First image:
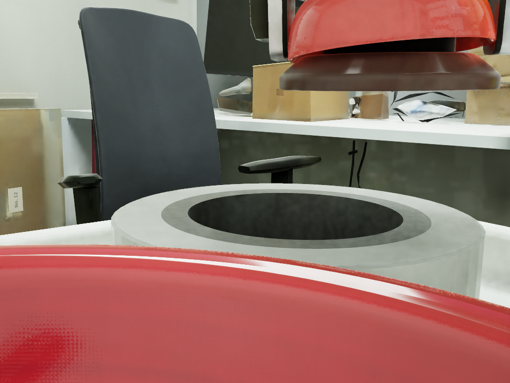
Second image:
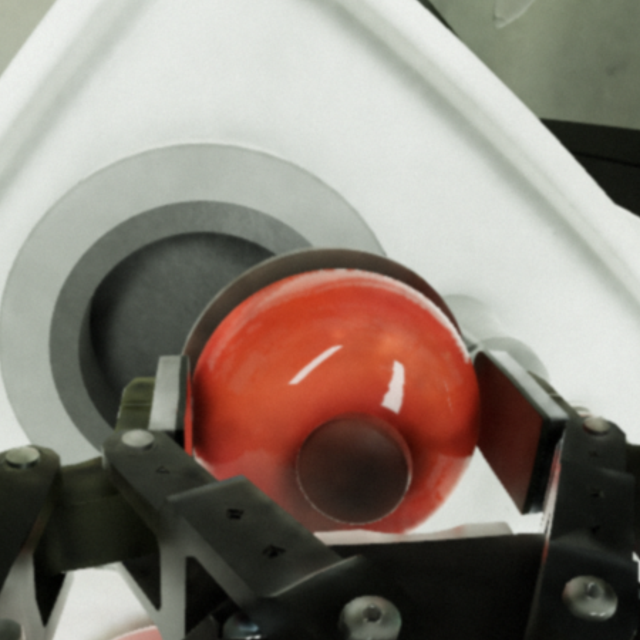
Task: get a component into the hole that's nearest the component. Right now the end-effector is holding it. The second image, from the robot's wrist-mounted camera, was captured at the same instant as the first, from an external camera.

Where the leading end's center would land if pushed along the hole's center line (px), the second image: [298, 333]
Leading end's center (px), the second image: [324, 389]
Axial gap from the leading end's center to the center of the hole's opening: 43.4 mm
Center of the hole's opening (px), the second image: [202, 354]
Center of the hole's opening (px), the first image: [294, 212]
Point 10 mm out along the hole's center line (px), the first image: [295, 184]
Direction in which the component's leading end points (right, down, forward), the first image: [0.01, 0.98, 0.20]
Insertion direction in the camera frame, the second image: [0.00, -0.28, 0.96]
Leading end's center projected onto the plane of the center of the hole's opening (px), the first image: [377, 213]
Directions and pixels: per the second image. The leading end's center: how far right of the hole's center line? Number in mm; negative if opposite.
29.6
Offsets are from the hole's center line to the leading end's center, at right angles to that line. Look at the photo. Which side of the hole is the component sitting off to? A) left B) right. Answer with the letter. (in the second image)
B
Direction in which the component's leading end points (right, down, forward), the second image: [0.02, -0.30, 0.95]
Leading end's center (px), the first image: [384, 88]
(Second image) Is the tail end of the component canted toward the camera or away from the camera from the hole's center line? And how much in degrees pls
Away, 1°
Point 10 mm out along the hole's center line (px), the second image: [202, 366]
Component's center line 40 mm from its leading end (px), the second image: [355, 473]
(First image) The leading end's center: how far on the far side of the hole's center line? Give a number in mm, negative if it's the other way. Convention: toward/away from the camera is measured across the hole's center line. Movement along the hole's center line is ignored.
5.0
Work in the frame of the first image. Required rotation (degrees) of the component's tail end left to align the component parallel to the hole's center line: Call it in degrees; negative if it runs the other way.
-1
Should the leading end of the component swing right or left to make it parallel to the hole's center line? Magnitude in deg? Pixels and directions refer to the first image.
Left, 1°
